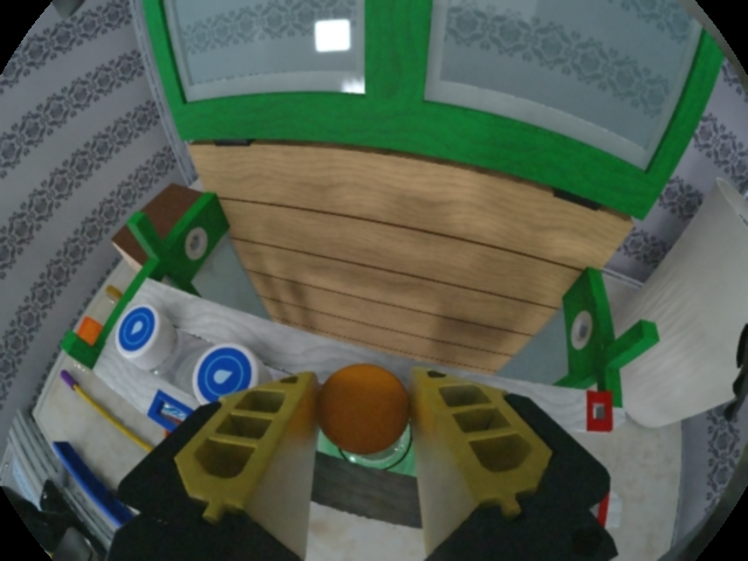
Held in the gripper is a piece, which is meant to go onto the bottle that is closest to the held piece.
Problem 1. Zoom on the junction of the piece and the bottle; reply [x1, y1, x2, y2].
[290, 340, 450, 500]
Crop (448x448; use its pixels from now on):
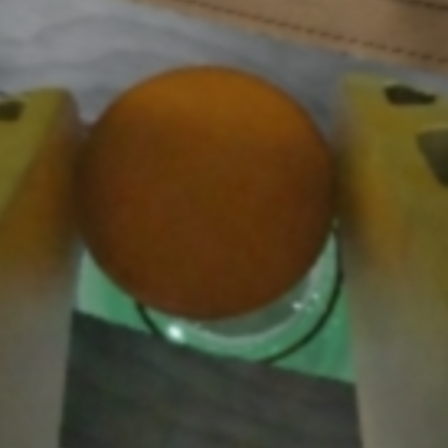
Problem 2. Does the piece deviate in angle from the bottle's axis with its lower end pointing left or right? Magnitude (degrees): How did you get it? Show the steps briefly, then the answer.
Lower end at [206, 203]
10 mm back along its center line: [205, 192]
If it were straight, that would be at [204, 186]
The difference has a component of 1.1 px right
At about 8.98 px/mm, that's 1.1 / 8.98 = 0.1 mm
Its top leans asin(0.1 / 10) = 1° that way, so its lower end points left
=> 1° left
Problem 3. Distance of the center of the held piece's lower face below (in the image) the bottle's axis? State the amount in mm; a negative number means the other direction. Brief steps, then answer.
Lower end at [206, 203], bottle at [235, 253]
Gap along the axis ≈ 2.9 mm
Pushed straight on, it lands at [206, 207]
Its miss has a component of 46.0 px toward the top of the picture
Scale that way ≈ 7.61 px/mm
Offset = 46.0 / 7.61 = 6.0 mm
=> -6.0
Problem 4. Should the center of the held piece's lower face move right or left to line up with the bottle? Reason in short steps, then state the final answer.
Lower end at [206, 203], bottle at [235, 253]
Gap along the axis ≈ 2.9 mm
Pushed straight on, it lands at [206, 207]
Its miss has a component of 29.0 px left
Scale that way ≈ 8.02 px/mm
Offset = 29.0 / 8.02 = 3.6 mm
=> right
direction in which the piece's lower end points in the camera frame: [-0.02, 0.55, 0.84]
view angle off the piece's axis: 7°
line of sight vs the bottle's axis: 7°
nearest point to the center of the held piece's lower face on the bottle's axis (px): [235, 250]
